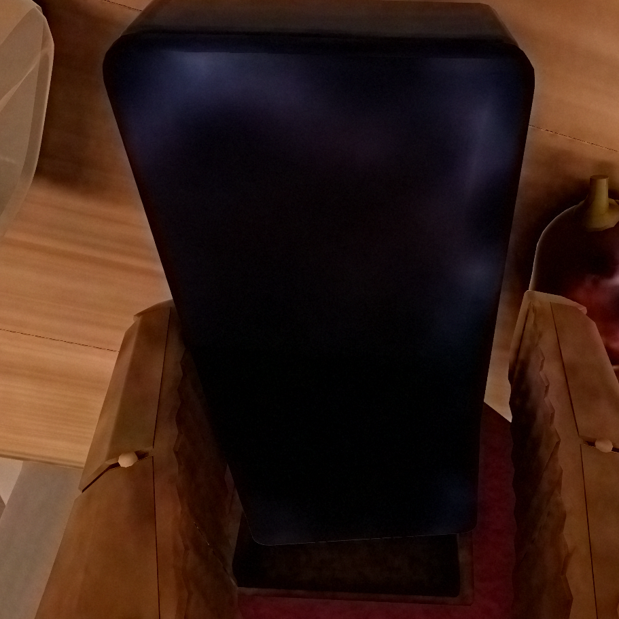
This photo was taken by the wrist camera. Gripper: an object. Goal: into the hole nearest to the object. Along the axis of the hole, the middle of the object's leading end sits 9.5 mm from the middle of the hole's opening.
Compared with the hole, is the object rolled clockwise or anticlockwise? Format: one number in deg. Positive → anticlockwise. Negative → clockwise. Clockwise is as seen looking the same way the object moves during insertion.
6

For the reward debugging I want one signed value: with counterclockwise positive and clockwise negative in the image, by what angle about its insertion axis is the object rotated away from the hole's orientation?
6°
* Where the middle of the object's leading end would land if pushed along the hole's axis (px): [365, 505]

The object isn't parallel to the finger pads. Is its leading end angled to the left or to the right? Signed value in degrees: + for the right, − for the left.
0
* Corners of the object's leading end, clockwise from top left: [268, 455], [458, 445], [473, 535], [258, 548]
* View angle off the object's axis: 34°
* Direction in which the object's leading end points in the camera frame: [0.02, 0.77, 0.63]

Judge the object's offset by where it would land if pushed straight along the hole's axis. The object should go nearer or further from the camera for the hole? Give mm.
Nearer, 6.0 mm.

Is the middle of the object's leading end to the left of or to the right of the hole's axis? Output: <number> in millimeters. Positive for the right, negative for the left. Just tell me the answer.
5.4

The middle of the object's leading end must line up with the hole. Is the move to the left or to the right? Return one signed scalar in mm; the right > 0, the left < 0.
-5.4

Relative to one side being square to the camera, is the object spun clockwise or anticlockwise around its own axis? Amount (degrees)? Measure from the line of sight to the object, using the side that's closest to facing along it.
2° clockwise

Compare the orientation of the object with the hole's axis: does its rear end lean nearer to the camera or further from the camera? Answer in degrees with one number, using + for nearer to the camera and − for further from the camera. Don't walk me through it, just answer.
-13

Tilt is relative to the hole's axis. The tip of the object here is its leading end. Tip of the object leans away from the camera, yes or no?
No
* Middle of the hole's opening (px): [349, 528]
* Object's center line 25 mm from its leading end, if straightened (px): [363, 456]
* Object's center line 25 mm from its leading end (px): [361, 436]
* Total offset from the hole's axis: 8.1 mm
